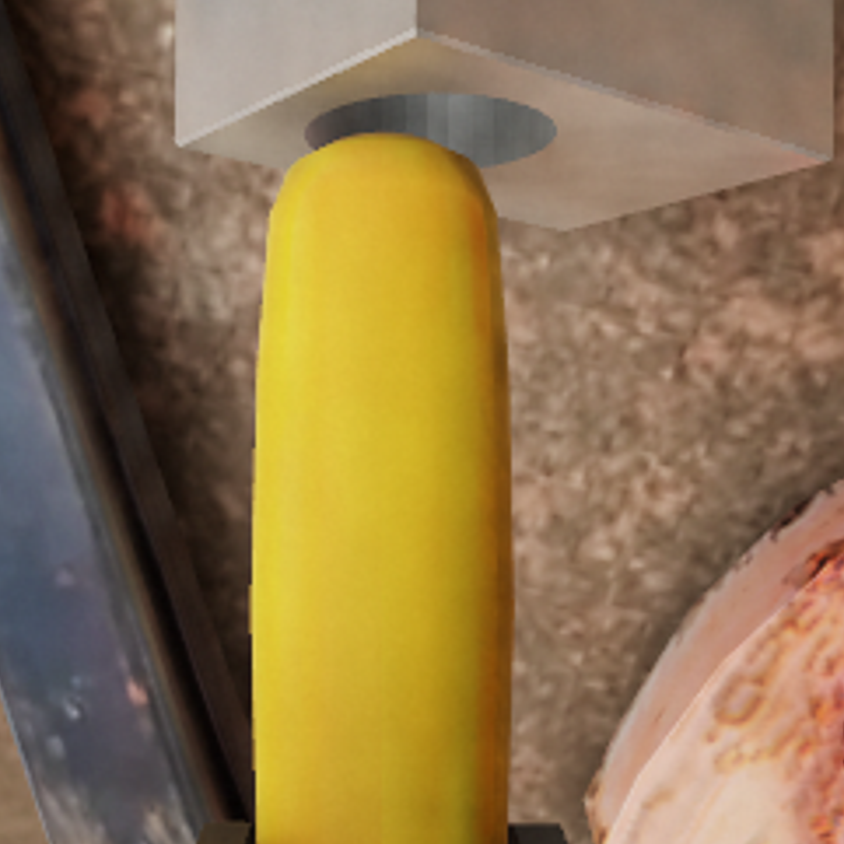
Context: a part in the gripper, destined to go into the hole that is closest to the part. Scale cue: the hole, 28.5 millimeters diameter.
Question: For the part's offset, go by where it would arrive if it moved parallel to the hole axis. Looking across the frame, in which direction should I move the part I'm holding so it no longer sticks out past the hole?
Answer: To the right.
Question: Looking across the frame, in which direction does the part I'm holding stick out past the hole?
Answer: To the left.
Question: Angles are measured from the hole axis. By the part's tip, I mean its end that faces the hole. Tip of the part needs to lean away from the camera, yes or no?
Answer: No
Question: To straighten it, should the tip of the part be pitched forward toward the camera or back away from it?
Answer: The tip should be pitched forward toward the camera.
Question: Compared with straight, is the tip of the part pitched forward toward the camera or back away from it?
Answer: The tip is pitched back away from the camera.
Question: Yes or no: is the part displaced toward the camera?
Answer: Yes
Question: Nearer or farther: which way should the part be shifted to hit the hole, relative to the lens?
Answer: Farther
